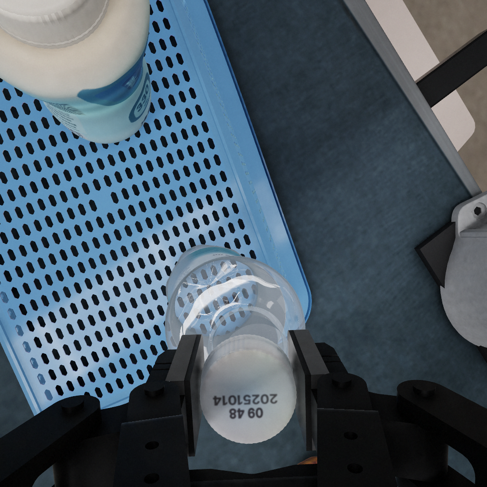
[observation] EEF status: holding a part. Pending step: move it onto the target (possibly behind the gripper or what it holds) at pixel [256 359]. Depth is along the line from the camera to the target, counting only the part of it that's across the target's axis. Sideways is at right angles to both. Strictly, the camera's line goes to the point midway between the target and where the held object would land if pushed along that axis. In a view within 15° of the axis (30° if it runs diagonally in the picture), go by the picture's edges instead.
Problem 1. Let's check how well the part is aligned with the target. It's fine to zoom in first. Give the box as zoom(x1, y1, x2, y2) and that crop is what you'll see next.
zoom(140, 277, 350, 487)
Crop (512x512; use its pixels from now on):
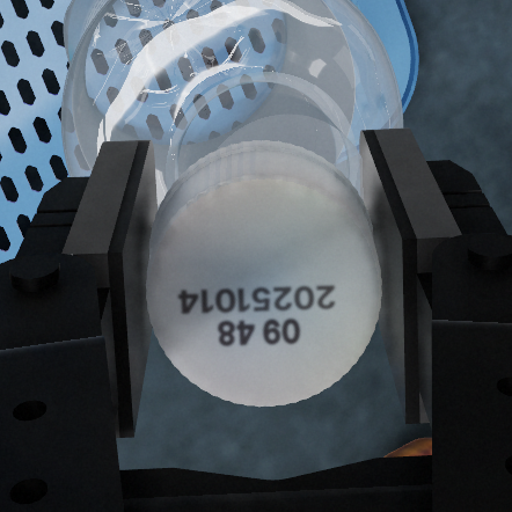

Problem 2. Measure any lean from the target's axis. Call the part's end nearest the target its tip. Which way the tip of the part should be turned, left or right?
It should be turned to the left.

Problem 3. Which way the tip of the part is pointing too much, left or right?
It points too much to the right.

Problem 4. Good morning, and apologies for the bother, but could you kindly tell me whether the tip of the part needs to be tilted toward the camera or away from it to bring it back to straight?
Toward

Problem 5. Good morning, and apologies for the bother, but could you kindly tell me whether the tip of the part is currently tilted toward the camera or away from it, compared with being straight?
Away

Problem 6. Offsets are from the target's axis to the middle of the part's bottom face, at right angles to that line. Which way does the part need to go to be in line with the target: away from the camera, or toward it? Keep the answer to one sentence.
It needs to go toward the camera.

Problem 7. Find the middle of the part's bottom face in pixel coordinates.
(262, 251)

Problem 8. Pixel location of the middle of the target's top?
(284, 202)

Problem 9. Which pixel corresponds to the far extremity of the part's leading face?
(316, 349)

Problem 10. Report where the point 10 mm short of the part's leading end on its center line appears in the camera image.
(263, 279)

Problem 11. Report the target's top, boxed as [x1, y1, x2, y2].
[196, 114, 371, 289]

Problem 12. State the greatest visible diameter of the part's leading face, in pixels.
226

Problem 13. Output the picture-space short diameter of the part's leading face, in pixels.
222

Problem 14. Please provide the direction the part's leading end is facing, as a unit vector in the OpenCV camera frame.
[0.00, -0.04, 1.00]

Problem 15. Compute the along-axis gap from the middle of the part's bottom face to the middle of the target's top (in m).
0.0040

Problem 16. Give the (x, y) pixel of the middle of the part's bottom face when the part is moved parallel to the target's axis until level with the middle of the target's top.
(257, 241)
